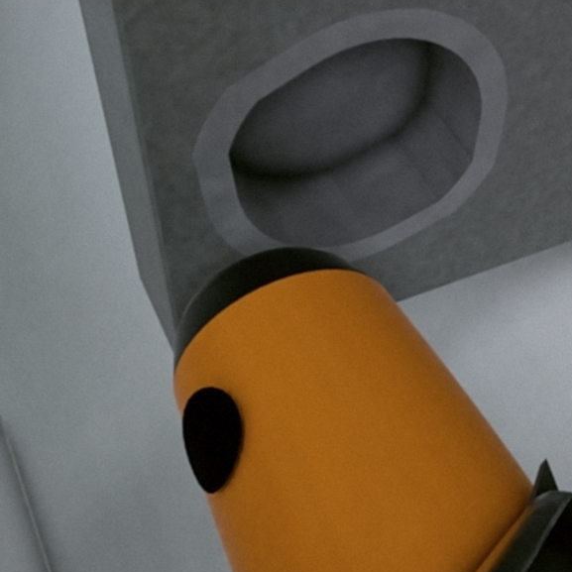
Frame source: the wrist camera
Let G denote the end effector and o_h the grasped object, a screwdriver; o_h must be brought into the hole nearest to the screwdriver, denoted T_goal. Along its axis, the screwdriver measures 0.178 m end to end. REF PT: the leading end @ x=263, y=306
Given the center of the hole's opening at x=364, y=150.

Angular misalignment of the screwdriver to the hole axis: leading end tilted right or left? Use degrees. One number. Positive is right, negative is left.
-1
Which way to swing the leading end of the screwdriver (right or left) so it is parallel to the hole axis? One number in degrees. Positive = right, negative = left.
1
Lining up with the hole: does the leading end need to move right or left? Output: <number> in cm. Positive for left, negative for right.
-1.7
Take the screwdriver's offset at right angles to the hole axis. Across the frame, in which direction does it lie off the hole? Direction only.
left
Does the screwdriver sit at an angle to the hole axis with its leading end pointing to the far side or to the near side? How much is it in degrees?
Far side, 1 degree
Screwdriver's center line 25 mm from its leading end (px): x=372, y=509
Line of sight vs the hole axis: 49 degrees
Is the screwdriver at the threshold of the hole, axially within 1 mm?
No
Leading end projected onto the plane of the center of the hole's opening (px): x=224, y=232
